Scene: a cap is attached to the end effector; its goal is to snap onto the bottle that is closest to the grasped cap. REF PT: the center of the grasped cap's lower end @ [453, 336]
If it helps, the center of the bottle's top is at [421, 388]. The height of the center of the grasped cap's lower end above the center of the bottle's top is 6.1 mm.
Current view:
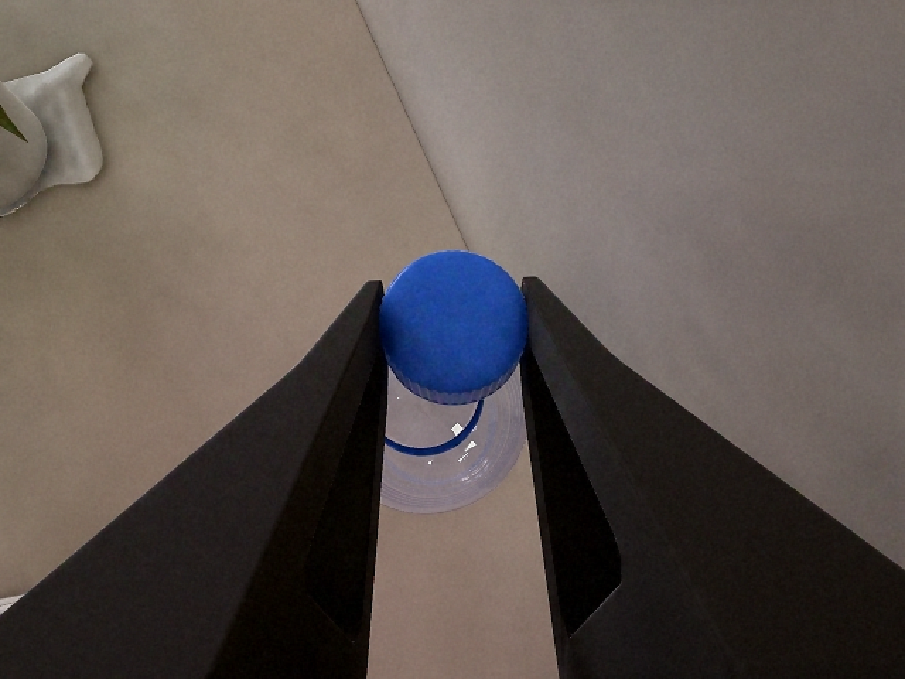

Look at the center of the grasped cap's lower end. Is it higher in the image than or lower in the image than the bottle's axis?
higher
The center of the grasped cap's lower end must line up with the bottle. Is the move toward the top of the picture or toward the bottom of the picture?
down
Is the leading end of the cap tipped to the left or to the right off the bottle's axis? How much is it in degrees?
1 deg right
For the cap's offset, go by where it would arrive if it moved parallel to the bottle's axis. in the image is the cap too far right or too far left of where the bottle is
too far right
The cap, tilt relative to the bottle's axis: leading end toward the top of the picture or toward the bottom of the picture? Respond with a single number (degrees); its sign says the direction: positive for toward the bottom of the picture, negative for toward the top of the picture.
3
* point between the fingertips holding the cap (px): [452, 299]
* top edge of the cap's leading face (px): [453, 271]
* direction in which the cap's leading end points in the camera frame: [-0.01, 0.27, 0.96]
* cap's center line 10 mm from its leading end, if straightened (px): [454, 324]
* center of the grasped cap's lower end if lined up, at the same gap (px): [420, 385]
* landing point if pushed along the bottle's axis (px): [452, 342]
